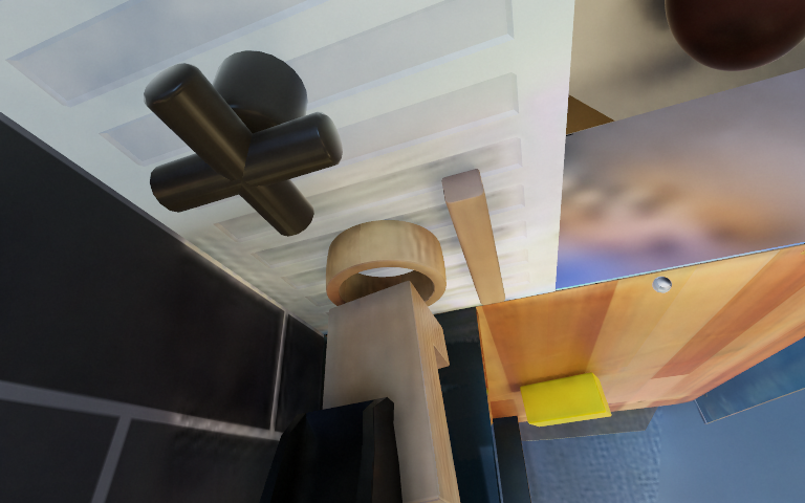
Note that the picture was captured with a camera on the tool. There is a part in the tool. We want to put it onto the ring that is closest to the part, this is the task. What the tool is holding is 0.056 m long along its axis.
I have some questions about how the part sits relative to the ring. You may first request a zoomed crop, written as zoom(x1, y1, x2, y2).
zoom(220, 173, 550, 503)
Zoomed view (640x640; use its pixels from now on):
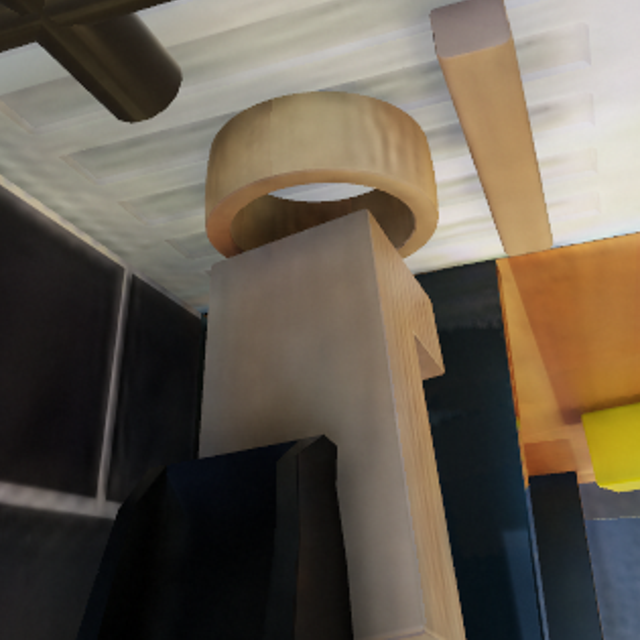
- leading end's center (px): [326, 282]
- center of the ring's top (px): [323, 229]
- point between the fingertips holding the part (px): [262, 477]
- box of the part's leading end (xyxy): [209, 205, 431, 344]
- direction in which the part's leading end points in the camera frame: [-0.09, -0.69, 0.72]
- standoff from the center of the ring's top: 7 mm
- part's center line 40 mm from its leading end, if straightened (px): [338, 545]
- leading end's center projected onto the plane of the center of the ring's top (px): [324, 244]
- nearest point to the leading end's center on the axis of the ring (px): [325, 268]
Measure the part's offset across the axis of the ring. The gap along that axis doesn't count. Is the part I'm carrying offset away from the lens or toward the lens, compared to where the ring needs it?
It's offset away from the lens.
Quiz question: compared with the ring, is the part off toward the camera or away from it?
Away from it
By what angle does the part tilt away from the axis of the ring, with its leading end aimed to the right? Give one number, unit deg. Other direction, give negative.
-1
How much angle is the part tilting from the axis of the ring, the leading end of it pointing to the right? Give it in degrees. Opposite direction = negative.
-1
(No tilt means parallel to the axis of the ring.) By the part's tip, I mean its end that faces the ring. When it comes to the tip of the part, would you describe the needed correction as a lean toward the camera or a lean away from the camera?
Toward
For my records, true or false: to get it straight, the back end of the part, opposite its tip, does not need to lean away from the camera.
False
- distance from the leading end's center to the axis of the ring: 6 mm
